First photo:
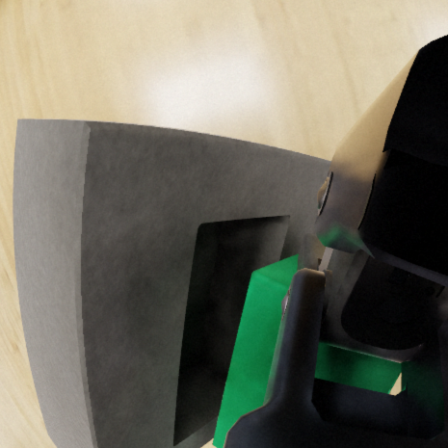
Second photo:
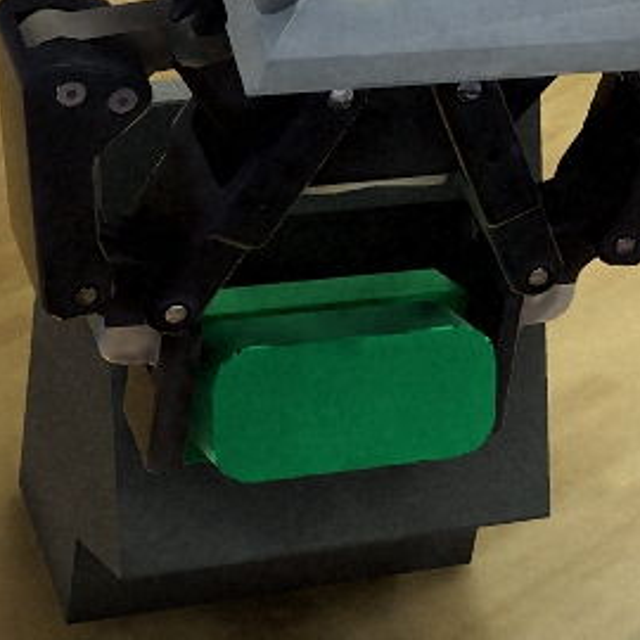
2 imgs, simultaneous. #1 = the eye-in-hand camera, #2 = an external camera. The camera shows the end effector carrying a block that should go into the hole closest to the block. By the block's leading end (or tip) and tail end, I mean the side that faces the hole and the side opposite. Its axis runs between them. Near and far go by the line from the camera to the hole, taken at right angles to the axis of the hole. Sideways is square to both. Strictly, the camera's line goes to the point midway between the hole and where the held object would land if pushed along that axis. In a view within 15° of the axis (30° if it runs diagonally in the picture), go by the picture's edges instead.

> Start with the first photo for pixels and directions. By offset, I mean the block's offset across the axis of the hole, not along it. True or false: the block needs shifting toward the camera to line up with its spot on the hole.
True
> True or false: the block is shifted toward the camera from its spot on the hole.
False
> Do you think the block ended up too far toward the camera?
No
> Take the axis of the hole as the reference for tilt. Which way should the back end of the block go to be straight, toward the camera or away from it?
Toward the camera, by 4.1°.
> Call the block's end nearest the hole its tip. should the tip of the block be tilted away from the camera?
yes
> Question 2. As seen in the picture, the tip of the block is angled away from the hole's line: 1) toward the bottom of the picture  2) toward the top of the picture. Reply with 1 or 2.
1
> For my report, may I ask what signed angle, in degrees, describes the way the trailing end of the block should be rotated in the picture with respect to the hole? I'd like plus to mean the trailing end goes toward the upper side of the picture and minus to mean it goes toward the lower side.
-2.0°
